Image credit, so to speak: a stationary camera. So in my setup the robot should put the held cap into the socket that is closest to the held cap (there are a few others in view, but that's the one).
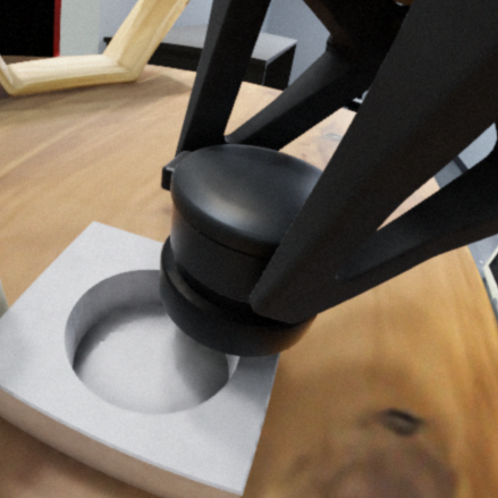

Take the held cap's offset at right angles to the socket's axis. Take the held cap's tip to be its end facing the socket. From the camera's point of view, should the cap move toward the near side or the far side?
Toward the near side.

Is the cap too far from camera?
Yes

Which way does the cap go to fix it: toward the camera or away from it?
Toward the camera, 16.2 mm.

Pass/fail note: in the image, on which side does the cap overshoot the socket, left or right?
Right
